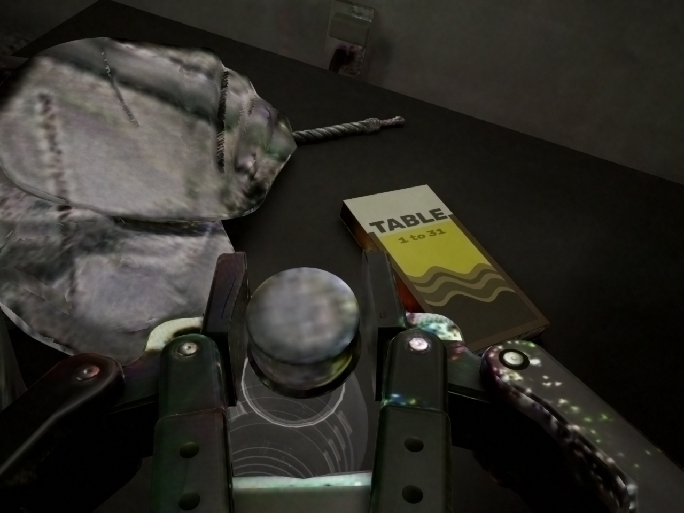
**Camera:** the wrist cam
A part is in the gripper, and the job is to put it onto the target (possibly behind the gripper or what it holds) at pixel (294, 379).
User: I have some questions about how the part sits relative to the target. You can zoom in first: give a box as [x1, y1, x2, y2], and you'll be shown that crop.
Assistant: [170, 270, 410, 510]
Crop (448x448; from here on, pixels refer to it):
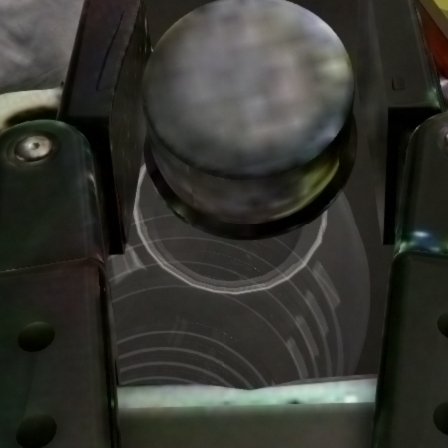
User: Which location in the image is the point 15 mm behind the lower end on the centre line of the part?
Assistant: (247, 91)
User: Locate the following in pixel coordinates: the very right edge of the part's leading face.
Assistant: (356, 159)
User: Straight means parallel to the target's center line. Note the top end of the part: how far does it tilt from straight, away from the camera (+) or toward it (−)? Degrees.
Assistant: -11°
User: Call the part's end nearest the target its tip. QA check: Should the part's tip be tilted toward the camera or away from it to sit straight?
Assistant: The tip should be tilted 11° toward the camera.
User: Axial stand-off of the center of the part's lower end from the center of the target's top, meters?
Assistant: 0.0226 m
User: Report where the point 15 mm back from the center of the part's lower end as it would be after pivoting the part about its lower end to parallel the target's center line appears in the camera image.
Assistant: (266, 78)
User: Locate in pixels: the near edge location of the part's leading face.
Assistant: (229, 241)
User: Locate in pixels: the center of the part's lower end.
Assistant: (251, 141)
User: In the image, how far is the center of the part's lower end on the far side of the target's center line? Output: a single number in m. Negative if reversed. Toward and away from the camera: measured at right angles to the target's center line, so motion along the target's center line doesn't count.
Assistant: -0.0035
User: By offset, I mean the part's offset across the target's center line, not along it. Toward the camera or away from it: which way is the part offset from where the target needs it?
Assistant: Toward
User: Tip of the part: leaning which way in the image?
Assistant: Right
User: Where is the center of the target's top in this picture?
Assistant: (231, 203)
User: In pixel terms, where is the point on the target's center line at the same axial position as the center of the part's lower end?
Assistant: (251, 122)
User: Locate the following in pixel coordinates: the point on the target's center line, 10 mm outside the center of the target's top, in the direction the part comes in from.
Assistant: (240, 169)
